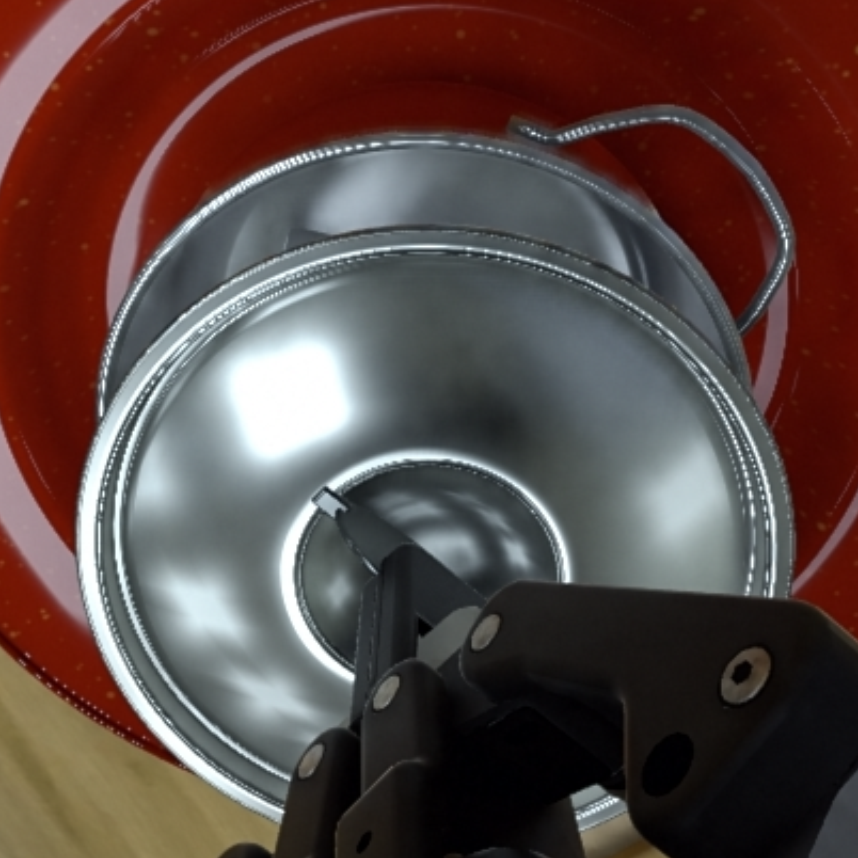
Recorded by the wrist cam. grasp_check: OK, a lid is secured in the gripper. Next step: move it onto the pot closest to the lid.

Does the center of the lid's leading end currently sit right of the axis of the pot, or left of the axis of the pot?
Right
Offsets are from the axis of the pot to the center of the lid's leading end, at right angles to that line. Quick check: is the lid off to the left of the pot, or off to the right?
It's off to the right.
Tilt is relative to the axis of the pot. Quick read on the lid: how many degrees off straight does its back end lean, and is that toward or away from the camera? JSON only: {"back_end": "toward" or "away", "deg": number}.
{"back_end": "toward", "deg": 6}
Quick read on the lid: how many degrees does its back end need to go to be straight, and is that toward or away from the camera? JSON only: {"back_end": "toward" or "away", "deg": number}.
{"back_end": "away", "deg": 6}
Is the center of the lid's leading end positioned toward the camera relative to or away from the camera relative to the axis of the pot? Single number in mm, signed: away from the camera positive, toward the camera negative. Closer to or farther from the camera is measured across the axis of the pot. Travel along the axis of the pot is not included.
10.5
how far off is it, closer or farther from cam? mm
farther, 10.5 mm
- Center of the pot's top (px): (419, 450)
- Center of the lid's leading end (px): (429, 552)
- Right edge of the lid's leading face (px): (756, 562)
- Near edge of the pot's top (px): (424, 133)
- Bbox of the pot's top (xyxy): [93, 136, 755, 704]
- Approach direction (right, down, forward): [0.05, -0.40, 0.91]
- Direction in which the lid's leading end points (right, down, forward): [0.05, -0.31, 0.95]
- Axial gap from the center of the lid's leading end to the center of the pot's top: 16.5 mm
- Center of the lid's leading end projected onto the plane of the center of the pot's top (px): (429, 498)
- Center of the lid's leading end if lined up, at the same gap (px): (418, 501)
